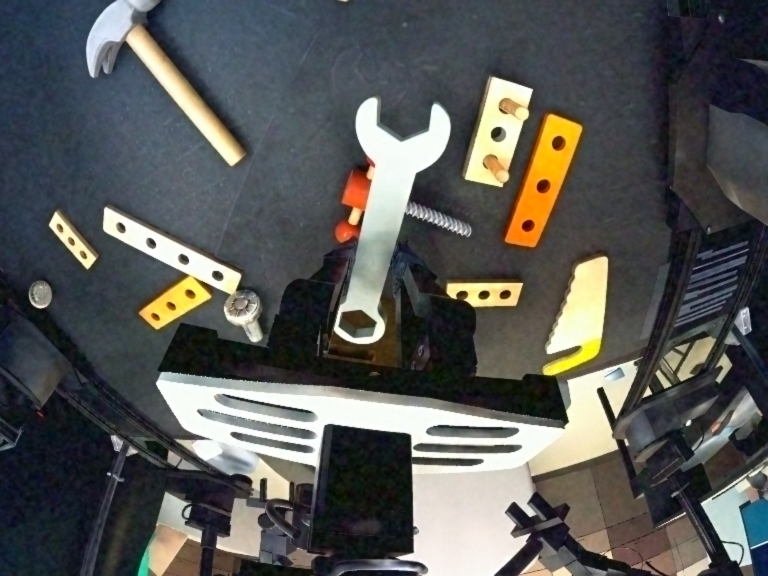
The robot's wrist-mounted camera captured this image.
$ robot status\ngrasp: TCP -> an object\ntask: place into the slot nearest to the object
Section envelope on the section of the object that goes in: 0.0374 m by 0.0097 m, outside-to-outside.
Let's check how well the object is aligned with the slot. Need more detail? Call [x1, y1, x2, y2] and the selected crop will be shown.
[210, 100, 490, 380]
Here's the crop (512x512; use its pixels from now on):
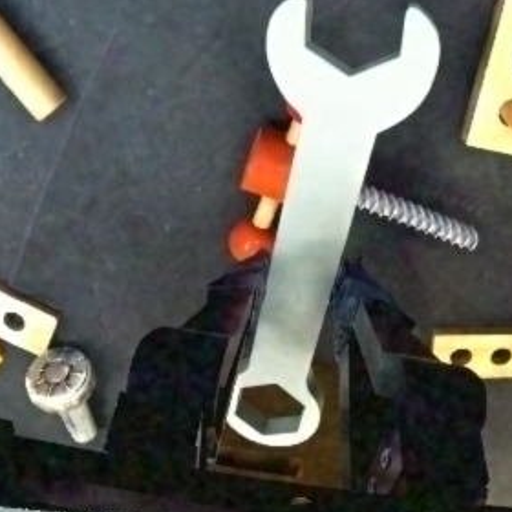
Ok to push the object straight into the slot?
Not yet. Roll the object 10 degrees counterclockwise, as seen from its tail end. Move the object 2.4 mm farther from the camera. Then guide it straight in.
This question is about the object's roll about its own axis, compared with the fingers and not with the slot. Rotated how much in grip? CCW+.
-8°
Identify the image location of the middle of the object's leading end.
(264, 435)
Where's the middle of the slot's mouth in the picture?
(257, 461)
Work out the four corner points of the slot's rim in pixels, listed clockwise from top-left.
(213, 444), (302, 458), (302, 477), (210, 463)
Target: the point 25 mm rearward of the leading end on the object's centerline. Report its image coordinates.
(274, 389)
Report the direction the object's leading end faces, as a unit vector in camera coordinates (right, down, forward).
[-0.21, 0.75, 0.62]
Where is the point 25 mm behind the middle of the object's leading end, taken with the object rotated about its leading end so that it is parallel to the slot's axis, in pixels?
(276, 390)
